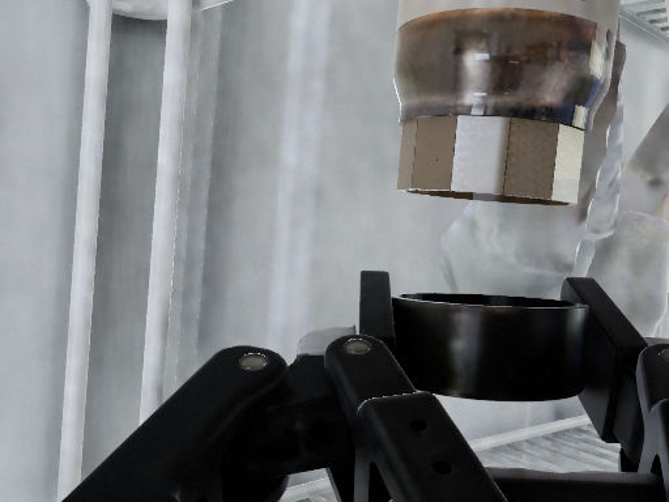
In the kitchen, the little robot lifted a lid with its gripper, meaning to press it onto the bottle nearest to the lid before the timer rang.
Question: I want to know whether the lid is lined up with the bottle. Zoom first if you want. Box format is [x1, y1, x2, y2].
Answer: [299, 90, 669, 460]
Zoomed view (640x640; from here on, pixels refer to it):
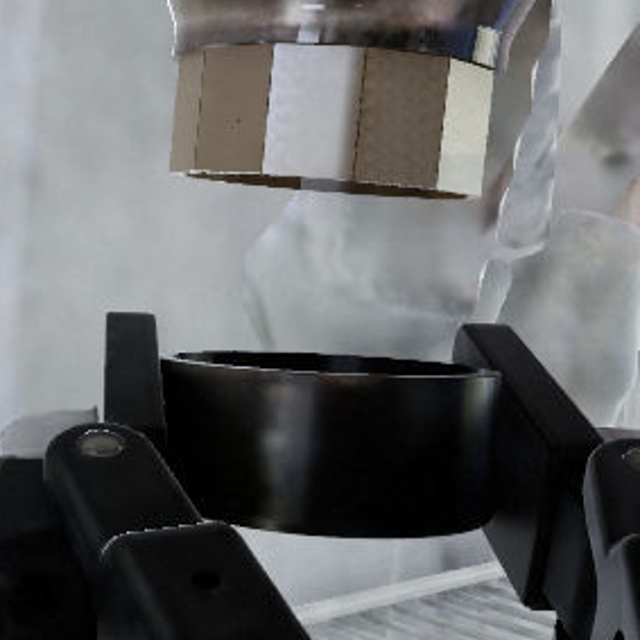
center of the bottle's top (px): (322,187)
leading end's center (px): (323,362)
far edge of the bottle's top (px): (322,194)
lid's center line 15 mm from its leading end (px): (319,475)
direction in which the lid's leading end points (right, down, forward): [0.04, -1.00, 0.00]
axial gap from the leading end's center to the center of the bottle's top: 22.5 mm
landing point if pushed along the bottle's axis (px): (340,191)
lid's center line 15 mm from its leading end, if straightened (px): (312,474)
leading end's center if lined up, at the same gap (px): (305,364)
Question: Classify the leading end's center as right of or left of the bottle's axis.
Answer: right
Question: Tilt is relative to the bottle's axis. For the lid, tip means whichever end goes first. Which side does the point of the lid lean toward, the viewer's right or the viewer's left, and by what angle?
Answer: The viewer's left, 3.4°
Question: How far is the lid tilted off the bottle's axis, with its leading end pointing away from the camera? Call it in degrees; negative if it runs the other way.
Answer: 1.8
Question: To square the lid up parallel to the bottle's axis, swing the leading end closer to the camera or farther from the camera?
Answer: closer
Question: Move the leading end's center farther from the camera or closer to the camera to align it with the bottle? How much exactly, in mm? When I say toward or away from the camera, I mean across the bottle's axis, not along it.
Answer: Unclear from this view: somewhere between 9.0 mm closer and 13.0 mm farther. A closer look or another angle would help.
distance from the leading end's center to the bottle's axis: 6.7 mm
